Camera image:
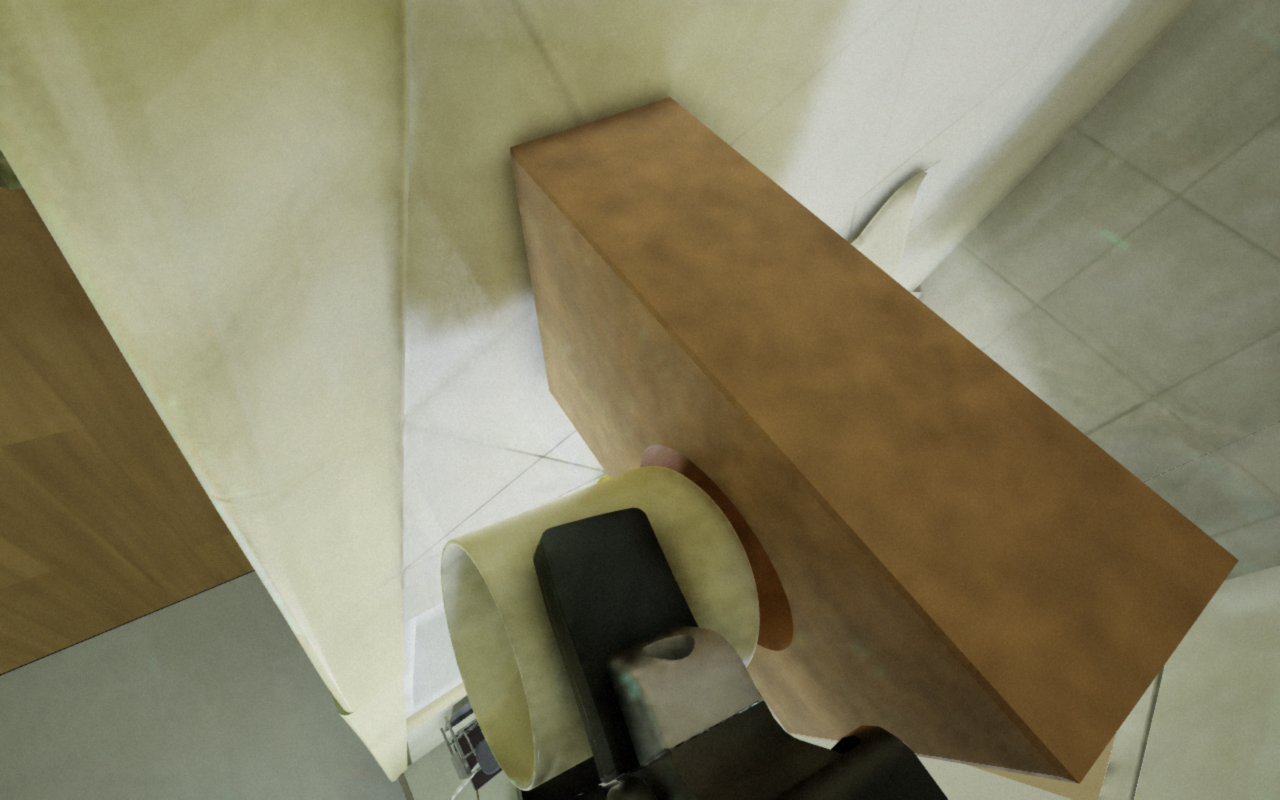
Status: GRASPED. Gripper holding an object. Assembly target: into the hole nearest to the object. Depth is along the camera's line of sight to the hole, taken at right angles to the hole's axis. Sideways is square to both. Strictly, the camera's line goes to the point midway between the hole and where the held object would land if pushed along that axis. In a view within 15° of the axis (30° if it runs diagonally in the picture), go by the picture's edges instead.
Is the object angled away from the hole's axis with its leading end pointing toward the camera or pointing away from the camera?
away
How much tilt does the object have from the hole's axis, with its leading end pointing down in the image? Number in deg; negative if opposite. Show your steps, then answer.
Leading end at [674, 570]
50 mm back along its center line: [491, 665]
If it were straight, that would be at [500, 696]
The difference has a component of 28.9 px up in the image
At about 4.87 px/mm, that's 28.9 / 4.87 = 5.9 mm
Its tail end leans asin(5.9 / 50) = 7° that way, so its leading end points down in the image
Answer: +7
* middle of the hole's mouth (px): [704, 545]
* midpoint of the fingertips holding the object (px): [548, 575]
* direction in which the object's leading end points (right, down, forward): [0.79, -0.19, 0.58]
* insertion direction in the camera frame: [0.82, -0.46, 0.34]
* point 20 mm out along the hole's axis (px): [644, 588]
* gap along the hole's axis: 11.0 mm
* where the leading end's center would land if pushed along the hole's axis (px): [706, 546]
